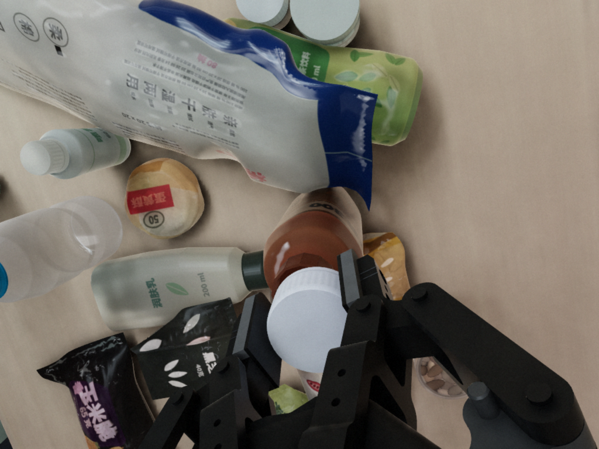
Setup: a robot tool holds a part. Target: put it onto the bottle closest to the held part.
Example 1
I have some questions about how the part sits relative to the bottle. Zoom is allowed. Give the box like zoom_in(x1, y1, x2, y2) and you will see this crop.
zoom_in(230, 170, 420, 360)
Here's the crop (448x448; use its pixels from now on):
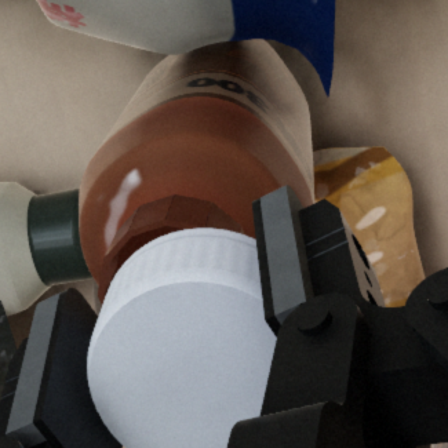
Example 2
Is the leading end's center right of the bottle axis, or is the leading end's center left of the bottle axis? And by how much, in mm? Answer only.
Right, 8.4 mm
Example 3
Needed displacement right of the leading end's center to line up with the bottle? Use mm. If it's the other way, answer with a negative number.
-8.4
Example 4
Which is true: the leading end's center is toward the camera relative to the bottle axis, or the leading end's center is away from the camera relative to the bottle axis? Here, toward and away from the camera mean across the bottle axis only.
Toward
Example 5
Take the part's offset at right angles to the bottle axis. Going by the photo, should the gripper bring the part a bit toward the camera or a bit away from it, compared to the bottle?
A bit away from the camera, 11.2 mm.
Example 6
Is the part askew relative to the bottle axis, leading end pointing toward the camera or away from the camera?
Toward
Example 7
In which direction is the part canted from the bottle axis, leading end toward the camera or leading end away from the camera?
Toward
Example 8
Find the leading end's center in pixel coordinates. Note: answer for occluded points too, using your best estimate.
(209, 322)
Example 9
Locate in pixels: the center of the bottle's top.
(172, 292)
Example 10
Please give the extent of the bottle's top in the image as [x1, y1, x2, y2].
[98, 220, 248, 361]
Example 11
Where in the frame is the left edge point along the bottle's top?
(99, 272)
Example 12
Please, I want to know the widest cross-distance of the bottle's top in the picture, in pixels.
153 px
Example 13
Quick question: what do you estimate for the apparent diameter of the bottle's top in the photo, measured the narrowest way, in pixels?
138 px
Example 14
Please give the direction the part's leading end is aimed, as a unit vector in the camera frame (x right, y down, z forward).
[0.11, -0.31, 0.94]
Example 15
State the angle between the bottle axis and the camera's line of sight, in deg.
24°
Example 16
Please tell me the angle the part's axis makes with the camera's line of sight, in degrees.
29°
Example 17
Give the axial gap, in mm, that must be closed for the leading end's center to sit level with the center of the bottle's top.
33.6 mm
